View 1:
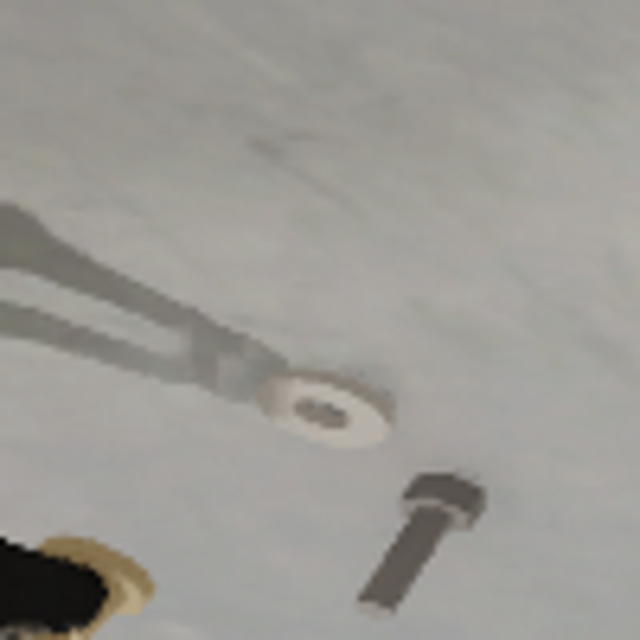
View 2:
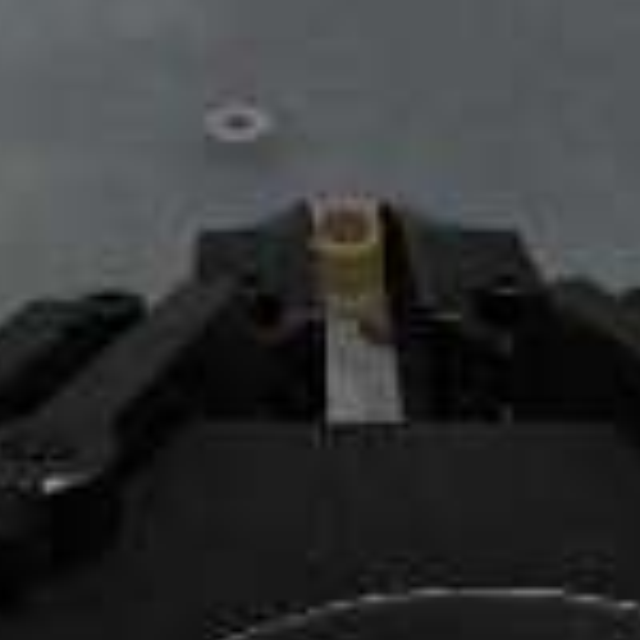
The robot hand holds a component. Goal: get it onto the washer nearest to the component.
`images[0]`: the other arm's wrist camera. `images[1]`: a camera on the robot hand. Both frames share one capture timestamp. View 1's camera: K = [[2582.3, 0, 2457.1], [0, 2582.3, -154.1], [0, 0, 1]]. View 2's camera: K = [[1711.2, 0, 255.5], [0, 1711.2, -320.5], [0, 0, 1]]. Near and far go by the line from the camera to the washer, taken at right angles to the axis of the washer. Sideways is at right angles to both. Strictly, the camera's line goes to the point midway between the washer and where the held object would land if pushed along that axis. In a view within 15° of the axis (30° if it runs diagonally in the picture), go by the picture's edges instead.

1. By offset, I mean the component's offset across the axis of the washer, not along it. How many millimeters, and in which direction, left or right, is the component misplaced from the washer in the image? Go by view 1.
10.1 mm, left
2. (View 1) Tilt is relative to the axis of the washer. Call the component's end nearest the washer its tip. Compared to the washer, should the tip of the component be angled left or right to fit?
Left.
